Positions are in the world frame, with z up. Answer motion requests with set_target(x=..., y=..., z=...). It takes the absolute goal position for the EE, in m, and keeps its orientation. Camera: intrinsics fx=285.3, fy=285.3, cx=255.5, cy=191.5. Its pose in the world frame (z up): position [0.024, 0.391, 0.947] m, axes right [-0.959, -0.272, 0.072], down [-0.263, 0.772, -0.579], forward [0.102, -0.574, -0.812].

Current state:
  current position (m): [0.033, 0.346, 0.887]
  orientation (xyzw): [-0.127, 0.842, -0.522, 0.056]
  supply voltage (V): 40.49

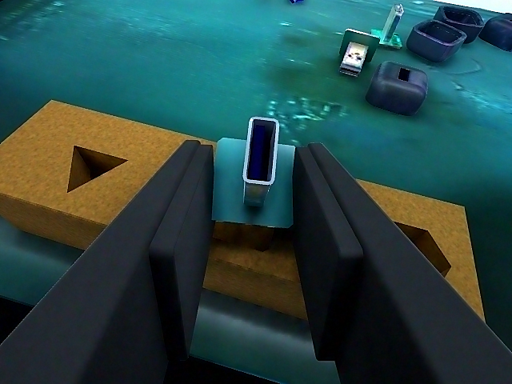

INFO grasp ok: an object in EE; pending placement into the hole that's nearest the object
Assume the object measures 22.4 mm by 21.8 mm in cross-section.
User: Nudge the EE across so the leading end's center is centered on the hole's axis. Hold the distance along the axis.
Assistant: set_target(x=0.036, y=0.347, z=0.887)
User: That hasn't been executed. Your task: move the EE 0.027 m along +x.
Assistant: set_target(x=0.060, y=0.346, z=0.887)
